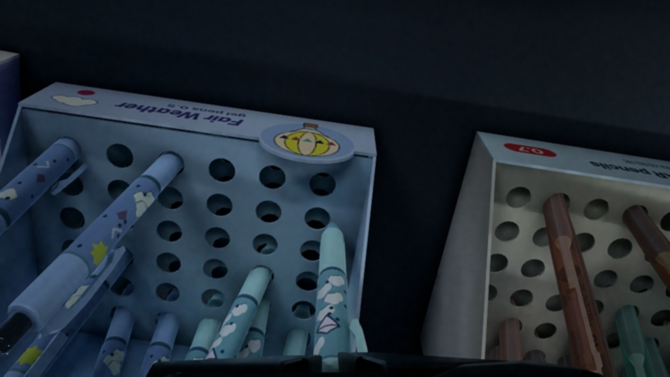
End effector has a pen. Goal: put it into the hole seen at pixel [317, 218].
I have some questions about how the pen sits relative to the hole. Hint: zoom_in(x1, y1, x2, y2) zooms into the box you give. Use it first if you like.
zoom_in(280, 160, 380, 260)
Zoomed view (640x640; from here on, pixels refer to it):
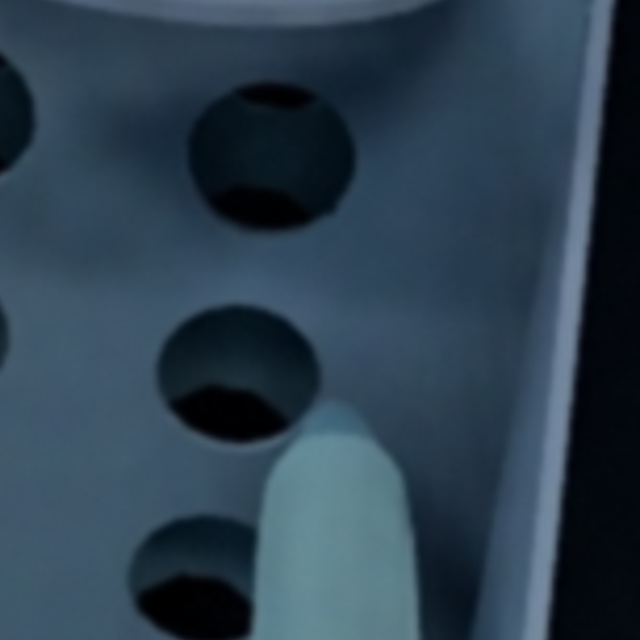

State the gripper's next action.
Swing the pen's tail end 5.1 deg to the far side, pivoting on its leading end. Shift the pen 6.9 mm left. Then slide it straight in.

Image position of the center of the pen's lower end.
x=335, y=413

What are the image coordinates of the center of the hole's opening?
x=238, y=378

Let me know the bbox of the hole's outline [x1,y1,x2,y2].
[155, 304, 320, 450]

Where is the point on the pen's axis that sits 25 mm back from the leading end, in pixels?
x=335, y=570

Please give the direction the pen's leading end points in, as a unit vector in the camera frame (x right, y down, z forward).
[-0.01, -0.34, 0.94]

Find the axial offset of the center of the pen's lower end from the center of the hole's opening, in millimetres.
1.7 mm

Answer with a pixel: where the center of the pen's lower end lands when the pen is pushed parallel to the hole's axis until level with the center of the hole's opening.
x=335, y=401

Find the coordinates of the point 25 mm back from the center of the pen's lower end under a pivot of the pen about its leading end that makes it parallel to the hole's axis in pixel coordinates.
x=333, y=600
